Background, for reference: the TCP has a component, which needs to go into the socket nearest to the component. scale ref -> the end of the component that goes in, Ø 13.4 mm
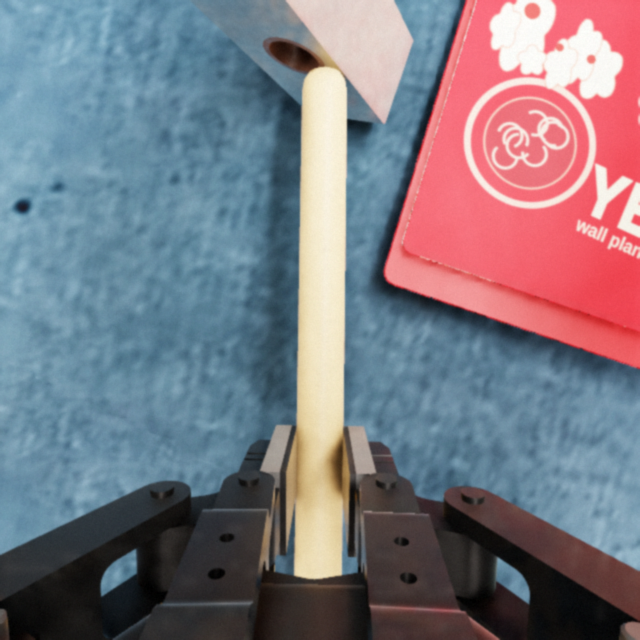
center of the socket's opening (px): [294, 57]
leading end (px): [324, 69]
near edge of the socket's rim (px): [296, 45]
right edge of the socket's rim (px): [319, 67]
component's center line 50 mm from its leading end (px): [322, 242]
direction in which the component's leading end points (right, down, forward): [0.01, -0.99, -0.11]
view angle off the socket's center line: 68 deg
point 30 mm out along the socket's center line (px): [262, 156]
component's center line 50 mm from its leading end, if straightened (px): [271, 233]
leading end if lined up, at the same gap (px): [293, 59]
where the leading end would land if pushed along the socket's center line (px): [325, 66]
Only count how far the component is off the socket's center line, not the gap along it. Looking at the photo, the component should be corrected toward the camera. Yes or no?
No
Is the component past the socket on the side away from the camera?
No
